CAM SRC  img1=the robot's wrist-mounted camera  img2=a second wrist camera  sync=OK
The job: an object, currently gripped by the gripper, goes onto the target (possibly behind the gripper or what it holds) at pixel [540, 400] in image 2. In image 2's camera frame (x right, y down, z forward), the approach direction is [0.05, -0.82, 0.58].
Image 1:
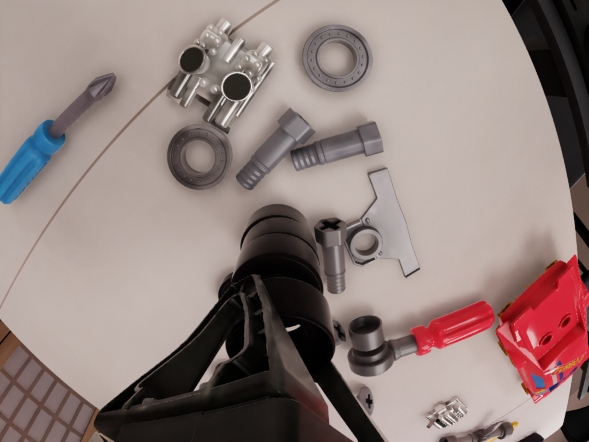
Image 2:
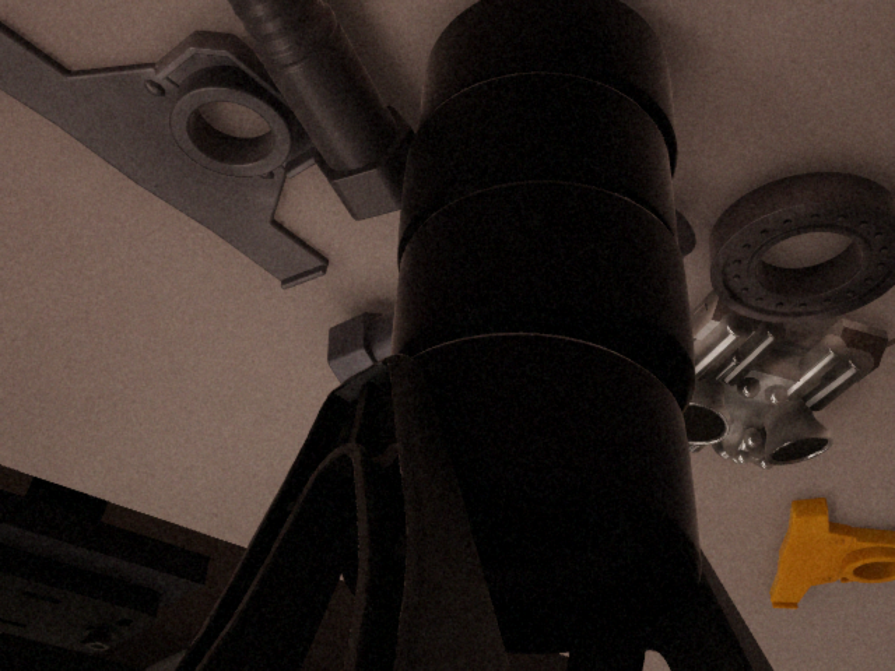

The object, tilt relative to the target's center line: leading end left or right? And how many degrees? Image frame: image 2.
0 deg

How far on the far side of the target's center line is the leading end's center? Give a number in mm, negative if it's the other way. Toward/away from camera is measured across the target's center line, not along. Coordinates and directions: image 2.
-4

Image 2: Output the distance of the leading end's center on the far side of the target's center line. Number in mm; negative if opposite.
-4

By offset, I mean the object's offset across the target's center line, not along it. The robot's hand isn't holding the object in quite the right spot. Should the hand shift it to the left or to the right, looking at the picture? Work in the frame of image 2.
It should shift it to the right.

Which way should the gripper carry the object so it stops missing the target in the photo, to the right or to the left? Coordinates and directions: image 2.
It should carry it to the right.

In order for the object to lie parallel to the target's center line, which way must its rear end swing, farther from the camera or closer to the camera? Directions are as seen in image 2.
farther

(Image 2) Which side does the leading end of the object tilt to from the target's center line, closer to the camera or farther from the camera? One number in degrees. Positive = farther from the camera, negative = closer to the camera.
5
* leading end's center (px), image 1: [281, 313]
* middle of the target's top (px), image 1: [276, 295]
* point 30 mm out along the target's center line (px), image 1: [275, 340]
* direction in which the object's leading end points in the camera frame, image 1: [-0.02, -0.45, 0.89]
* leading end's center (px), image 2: [519, 429]
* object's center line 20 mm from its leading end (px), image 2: [517, 560]
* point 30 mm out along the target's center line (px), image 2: [541, 598]
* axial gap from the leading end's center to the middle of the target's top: 7 mm
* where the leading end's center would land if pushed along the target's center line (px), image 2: [520, 384]
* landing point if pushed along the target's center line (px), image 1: [281, 303]

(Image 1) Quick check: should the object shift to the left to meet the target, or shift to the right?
It should shift to the left.
